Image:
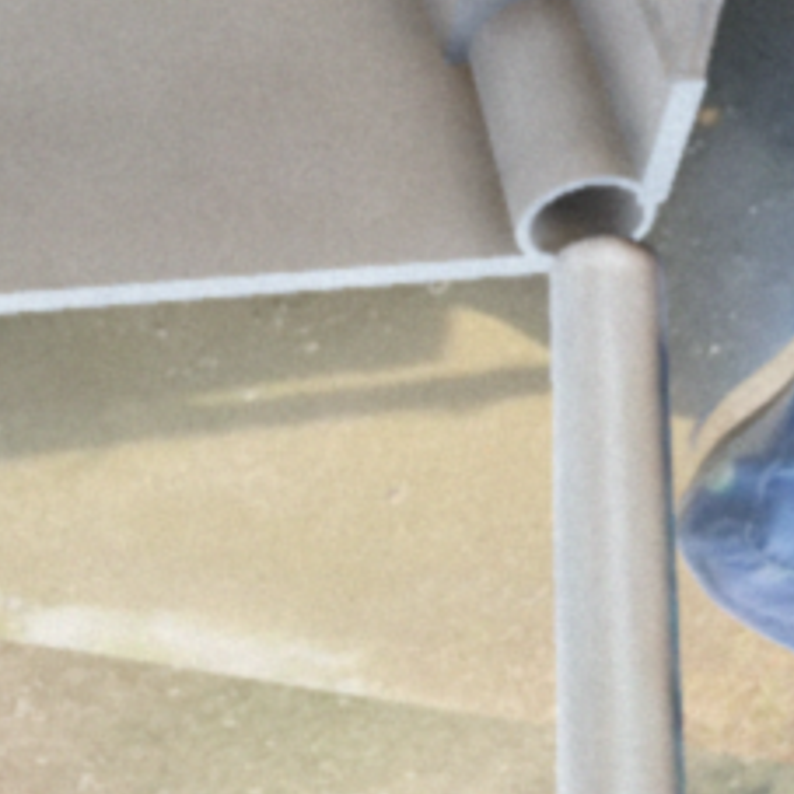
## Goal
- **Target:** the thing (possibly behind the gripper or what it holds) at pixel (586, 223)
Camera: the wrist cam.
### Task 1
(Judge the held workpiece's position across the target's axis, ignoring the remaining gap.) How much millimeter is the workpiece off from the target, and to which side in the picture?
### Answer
1.0 mm to the right

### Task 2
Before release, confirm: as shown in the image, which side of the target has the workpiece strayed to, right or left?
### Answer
Right

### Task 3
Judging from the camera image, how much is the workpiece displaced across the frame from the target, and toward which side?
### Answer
1.0 mm toward the right

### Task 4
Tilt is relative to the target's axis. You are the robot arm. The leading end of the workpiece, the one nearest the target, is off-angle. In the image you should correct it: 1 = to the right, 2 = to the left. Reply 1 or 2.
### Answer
2

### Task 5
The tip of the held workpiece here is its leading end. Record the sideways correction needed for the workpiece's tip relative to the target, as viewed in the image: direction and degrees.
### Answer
Left, 11.6°

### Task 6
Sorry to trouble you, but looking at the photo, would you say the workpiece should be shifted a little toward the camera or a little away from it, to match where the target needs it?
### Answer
away

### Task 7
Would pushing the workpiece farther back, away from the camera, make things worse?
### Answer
No
